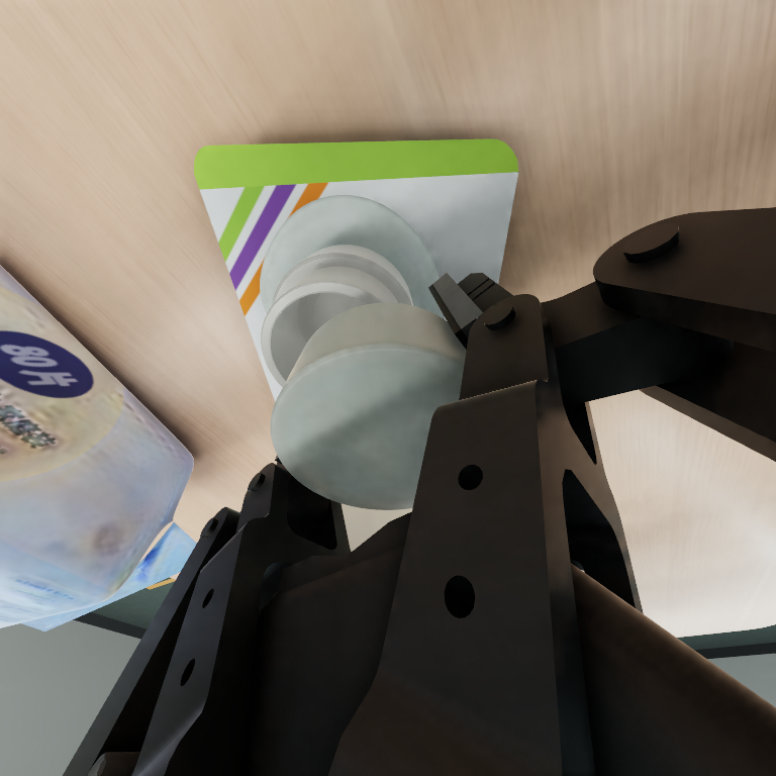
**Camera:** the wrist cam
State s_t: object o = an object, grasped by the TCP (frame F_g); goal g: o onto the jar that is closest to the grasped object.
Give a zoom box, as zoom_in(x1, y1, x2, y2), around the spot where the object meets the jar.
zoom_in(210, 180, 590, 560)
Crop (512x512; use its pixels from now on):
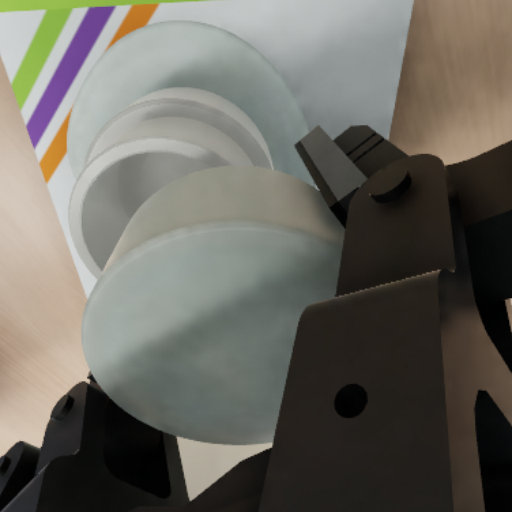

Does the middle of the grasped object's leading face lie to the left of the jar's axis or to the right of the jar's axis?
right

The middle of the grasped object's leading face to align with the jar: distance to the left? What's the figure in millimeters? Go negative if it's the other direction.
17.1

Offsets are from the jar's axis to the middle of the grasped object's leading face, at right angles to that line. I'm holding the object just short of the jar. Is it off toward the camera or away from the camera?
It's off away from the camera.

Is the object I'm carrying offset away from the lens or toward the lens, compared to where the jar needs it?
It's offset away from the lens.
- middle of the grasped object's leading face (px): (238, 283)
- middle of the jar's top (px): (168, 239)
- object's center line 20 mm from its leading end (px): (238, 349)
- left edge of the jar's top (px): (66, 220)
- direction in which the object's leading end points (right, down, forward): [0.00, -0.58, 0.81]
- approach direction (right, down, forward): [0.01, -0.57, 0.82]
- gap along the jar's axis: 5.6 mm
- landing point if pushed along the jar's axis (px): (239, 270)
